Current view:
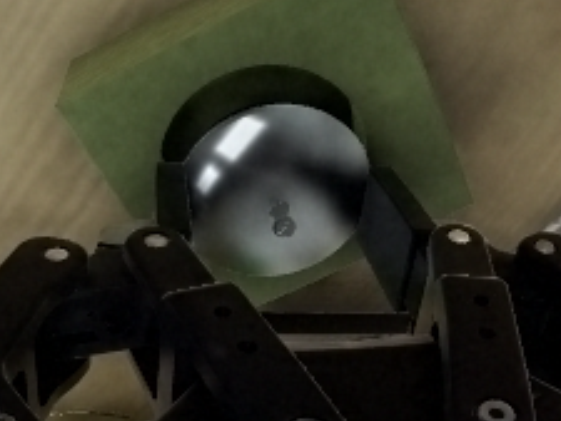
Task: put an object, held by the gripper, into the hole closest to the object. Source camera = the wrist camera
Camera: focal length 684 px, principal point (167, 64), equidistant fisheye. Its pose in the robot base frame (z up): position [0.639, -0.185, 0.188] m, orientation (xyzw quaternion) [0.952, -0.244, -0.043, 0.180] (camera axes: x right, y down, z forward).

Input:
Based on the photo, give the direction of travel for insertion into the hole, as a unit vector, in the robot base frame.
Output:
[0.00, 0.00, -1.00]
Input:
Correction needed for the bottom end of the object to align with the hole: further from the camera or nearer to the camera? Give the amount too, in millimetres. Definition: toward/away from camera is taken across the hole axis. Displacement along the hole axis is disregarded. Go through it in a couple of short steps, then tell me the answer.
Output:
Leading end at (270, 181), hole at (265, 162)
Gap along the axis ≈ 2.0 mm
Pushed straight in, it lands at (269, 177)
Its miss has a component of 15.6 px further from the camera
Scale that way ≈ 3.23 px/mm
Offset = 15.6 / 3.23 = 4.8 mm
So: 4.8 mm nearer
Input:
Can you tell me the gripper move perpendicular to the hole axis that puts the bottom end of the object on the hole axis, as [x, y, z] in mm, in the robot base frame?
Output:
[0.9, 4.7, 0.0]
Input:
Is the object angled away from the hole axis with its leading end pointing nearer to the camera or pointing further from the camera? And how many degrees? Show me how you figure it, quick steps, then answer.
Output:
Leading end at (270, 181)
20 mm back along its center line: (283, 222)
If it were straight, that would be at (281, 224)
The difference has a component of 1.5 px nearer to the camera
At about 3.38 px/mm, that's 1.5 / 3.38 = 0.4 mm
Its rear end leans asin(0.4 / 20) = 1° that way, so its leading end points further from the camera
So: 1° further
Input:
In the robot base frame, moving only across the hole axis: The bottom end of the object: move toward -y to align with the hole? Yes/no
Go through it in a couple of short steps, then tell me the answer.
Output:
Move to the right ≈ 0.0 mm, along [0.98, -0.20, 0.00]
Move further from the camera ≈ -4.8 mm, along [-0.20, -0.98, 0.00]
y: 0.0 × -0.2 + -4.8 × -0.98 = 4.7 mm
So: No
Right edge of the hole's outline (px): (365, 133)
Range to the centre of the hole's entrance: 18.0 cm
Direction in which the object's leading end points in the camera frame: [-0.02, -0.34, 0.94]
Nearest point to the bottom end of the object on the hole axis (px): (266, 166)
